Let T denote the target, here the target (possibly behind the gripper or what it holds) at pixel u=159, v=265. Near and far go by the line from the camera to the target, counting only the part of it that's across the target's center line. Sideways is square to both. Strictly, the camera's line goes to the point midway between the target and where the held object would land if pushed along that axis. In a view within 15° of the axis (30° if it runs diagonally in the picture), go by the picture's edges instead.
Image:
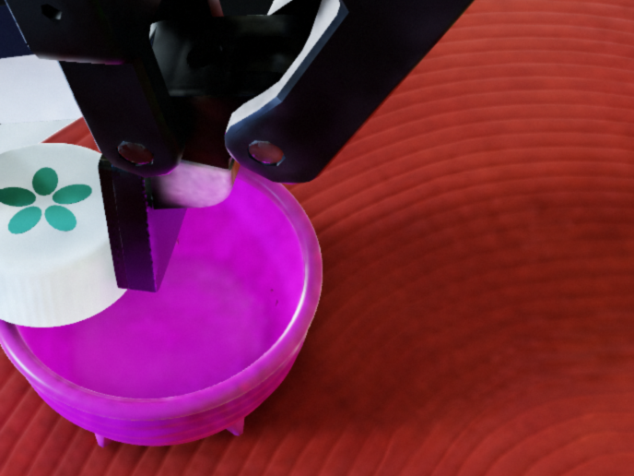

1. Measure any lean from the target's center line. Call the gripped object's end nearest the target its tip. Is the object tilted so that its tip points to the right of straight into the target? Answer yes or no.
no
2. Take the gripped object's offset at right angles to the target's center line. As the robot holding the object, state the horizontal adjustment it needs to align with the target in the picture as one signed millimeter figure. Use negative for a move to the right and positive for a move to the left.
-17 mm
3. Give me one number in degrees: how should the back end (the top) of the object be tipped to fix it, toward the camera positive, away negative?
+4°
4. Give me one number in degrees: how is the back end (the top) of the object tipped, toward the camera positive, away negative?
-4°
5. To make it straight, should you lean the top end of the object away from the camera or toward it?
toward
